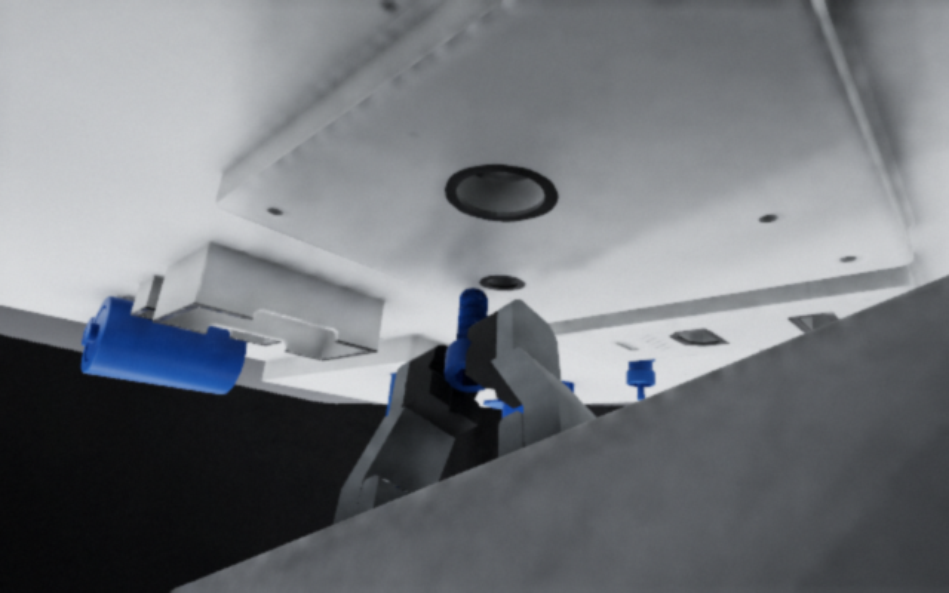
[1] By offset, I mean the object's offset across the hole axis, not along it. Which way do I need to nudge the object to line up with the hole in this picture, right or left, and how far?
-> Right, 8 mm

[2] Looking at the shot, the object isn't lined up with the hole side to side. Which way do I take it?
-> Right

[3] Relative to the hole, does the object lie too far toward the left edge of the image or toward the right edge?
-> It lies too far toward the left edge.

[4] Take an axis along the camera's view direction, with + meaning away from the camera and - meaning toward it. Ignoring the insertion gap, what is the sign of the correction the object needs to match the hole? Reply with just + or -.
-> -

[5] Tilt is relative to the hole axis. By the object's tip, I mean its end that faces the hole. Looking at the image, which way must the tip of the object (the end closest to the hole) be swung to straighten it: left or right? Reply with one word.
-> right

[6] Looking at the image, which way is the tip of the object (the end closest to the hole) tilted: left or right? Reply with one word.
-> left

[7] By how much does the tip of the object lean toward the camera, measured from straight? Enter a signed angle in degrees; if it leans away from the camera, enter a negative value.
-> -28°
